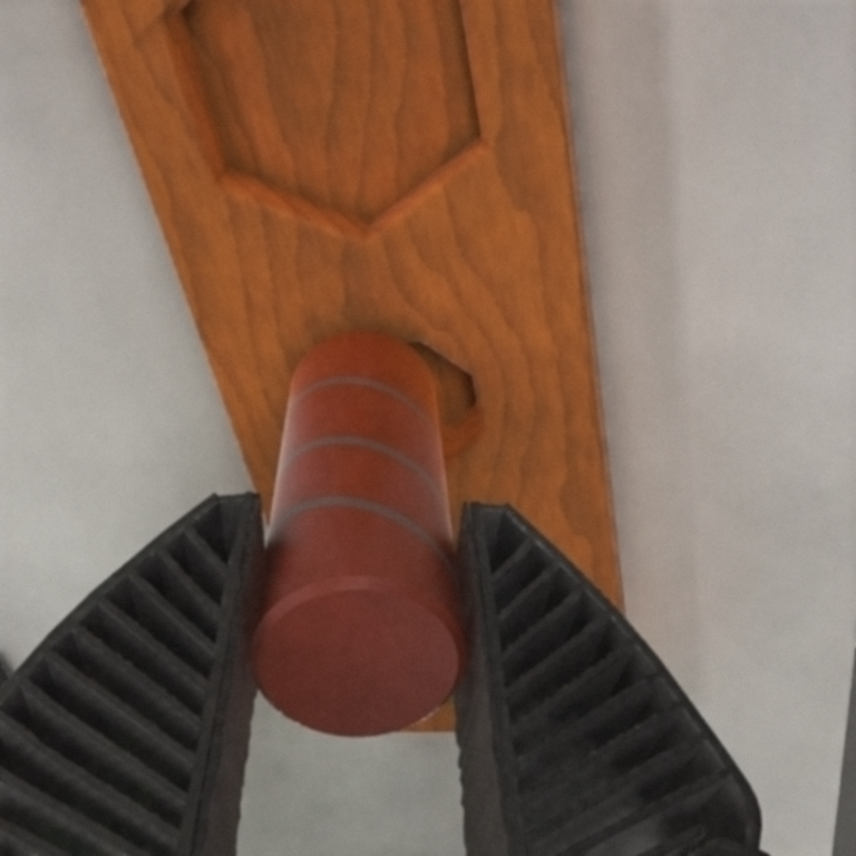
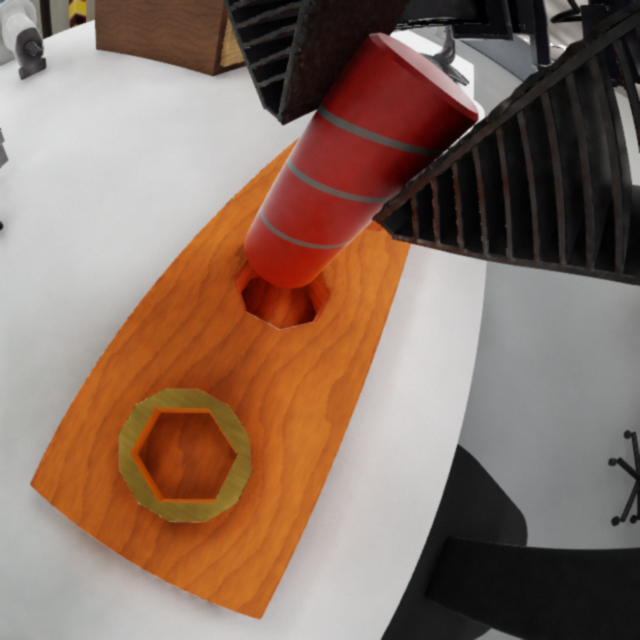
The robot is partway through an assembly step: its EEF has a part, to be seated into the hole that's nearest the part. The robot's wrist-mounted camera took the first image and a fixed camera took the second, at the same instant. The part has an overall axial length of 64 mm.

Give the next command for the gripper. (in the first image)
Swing the part's tail end 9° to the left and 8° further from the camera, pivoting on its leading end. Move the part 7.6 mm to the right and 3.7 mm further from the camera. Then push it straight in.

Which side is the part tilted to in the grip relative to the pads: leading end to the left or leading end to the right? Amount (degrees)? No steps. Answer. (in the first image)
0°
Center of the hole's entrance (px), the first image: (404,410)
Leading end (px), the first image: (363,393)
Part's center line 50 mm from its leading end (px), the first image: (359,585)
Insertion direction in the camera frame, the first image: [0.14, -0.56, 0.81]
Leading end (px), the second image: (282,253)
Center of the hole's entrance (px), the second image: (284,285)
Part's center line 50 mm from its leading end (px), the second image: (385,121)
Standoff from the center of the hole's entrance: 4.4 mm
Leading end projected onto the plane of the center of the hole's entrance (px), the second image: (279,262)
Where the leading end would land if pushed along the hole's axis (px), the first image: (368,379)
